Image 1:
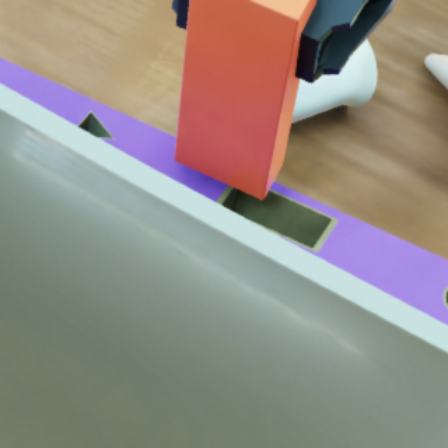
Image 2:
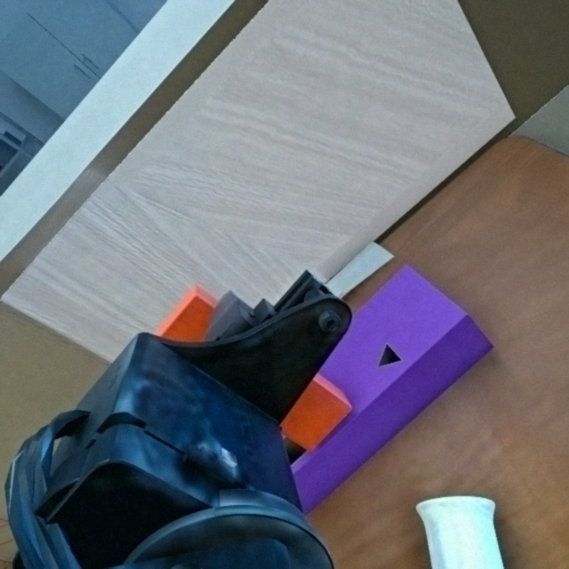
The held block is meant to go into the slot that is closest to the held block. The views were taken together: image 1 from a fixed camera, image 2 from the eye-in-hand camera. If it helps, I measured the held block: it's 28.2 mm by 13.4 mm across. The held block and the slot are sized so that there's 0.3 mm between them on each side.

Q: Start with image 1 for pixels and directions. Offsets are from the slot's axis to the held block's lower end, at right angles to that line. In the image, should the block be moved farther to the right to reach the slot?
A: Yes
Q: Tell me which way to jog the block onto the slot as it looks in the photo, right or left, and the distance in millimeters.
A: Right, 17 millimeters
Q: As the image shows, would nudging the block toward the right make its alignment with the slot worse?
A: No
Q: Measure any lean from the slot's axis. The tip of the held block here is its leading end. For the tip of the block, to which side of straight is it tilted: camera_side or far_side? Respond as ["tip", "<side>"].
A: ["tip", "far_side"]
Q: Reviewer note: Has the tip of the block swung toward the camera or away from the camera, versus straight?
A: The tip has swung 18° away from the camera.
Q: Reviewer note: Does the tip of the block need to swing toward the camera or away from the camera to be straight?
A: The tip needs to swing 18° toward the camera.
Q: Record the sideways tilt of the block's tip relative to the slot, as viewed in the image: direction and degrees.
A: Right, 2°
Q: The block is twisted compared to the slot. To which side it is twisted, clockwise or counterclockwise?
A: Counterclockwise
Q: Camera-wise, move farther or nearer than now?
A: Nearer
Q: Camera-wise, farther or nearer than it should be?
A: Farther
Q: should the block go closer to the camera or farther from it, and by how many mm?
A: closer to the camera, 11 mm
